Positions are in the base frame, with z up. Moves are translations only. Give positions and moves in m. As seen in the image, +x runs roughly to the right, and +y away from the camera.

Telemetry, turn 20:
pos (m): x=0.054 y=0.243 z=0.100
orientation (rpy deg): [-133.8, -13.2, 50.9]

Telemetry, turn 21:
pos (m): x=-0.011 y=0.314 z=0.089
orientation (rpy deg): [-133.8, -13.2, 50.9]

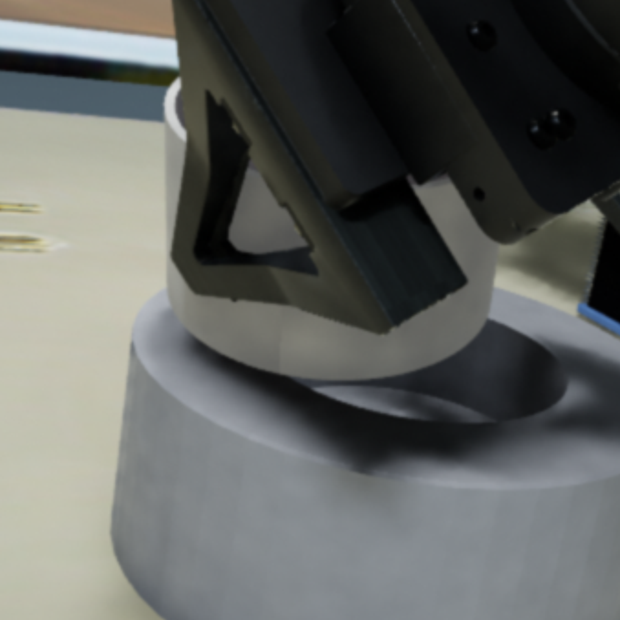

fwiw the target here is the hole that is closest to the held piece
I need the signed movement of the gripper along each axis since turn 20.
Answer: x=-0.065 y=0.071 z=-0.011
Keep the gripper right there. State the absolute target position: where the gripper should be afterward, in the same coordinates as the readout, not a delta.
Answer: x=-0.011 y=0.314 z=0.089
